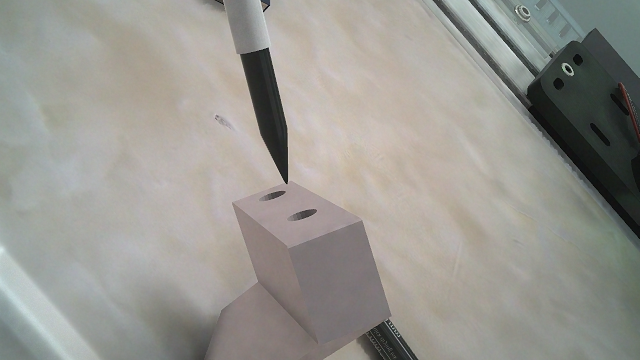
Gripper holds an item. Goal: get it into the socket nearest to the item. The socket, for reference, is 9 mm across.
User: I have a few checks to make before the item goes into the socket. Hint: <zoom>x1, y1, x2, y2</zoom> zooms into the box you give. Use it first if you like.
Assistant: <zoom>200, 60, 380, 240</zoom>
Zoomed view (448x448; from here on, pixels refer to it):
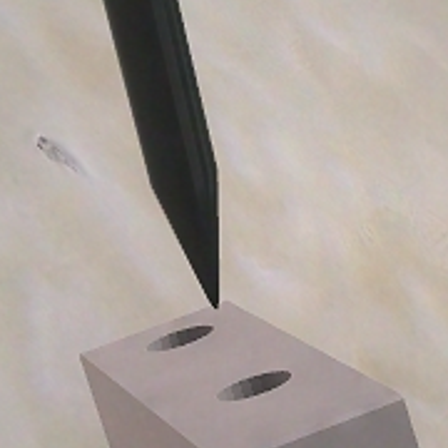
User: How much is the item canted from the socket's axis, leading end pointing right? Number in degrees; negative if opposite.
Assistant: -4
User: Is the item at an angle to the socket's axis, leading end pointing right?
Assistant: no
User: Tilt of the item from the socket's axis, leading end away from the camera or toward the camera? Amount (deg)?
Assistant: 2 deg away
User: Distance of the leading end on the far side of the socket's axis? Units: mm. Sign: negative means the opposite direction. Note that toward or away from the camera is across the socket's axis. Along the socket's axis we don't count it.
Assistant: 9.3
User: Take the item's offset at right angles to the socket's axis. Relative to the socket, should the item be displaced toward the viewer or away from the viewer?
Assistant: Toward the viewer
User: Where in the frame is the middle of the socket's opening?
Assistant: (253, 386)
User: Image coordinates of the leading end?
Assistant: (216, 309)
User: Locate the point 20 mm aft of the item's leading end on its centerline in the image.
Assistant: (175, 144)
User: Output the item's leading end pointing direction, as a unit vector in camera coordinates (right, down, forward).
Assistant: [0.22, 0.94, 0.24]
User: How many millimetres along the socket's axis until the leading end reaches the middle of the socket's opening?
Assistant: 7.8 mm
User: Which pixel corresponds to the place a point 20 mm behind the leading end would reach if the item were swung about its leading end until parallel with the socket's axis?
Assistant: (164, 147)
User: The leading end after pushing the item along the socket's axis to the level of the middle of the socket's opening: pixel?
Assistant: (236, 371)
